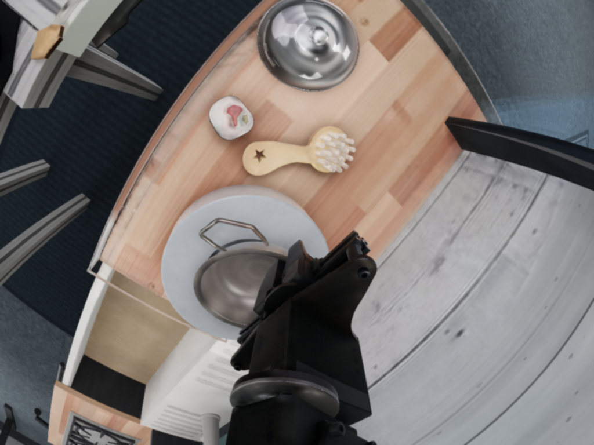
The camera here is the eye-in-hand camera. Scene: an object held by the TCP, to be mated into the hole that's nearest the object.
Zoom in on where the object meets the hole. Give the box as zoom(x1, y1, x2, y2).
zoom(150, 160, 350, 360)
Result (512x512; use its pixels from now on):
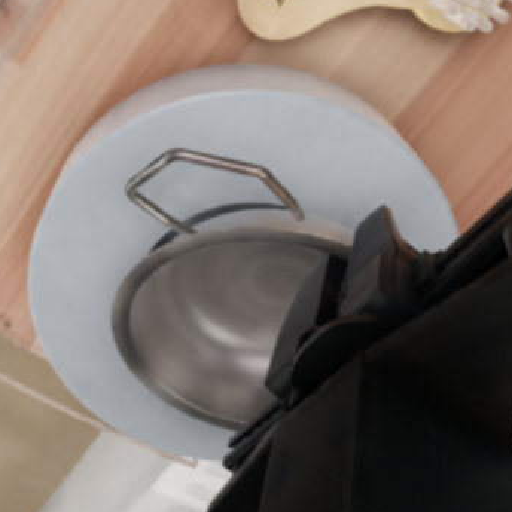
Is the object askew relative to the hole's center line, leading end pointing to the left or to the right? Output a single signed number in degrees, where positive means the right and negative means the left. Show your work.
Leading end at (281, 280)
20 mm back along its center line: (275, 328)
If it were straight, that would be at (289, 315)
The difference has a component of 16.0 px to the left
At about 3.4 px/mm, that's 16.0 / 3.4 = 4.7 mm
Its rear end leans asin(4.7 / 20) = 14° that way, so its leading end points to the right
Answer: 14
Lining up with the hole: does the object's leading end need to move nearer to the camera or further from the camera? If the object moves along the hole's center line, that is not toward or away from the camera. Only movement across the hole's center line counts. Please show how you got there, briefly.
Leading end at (281, 280), hole at (250, 307)
Gap along the axis ≈ 6.9 mm
Pushed straight in, it lands at (278, 269)
Its miss has a component of 32.6 px nearer to the camera
Scale that way ≈ 2.56 px/mm
Offset = 32.6 / 2.56 = 12.7 mm
Answer: Further
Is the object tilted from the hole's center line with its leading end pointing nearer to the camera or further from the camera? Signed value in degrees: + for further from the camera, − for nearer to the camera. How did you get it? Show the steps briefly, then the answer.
If it were straight, the object would be seen about 32° from end-on
It's seen about 46° from end-on
Its rear end leans 46 - 32 = 14° further from the camera, so its leading end points nearer to the camera
Answer: -14
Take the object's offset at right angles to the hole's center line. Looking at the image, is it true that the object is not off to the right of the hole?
No
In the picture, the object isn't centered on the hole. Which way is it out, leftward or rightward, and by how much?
Rightward, 11.7 mm
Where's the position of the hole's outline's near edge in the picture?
(229, 203)
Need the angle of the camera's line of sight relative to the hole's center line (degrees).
34°
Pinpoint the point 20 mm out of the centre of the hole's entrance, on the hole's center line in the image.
(255, 342)
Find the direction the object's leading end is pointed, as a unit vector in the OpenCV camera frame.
[-0.02, -0.58, 0.81]
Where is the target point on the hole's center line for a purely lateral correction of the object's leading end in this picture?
(251, 319)
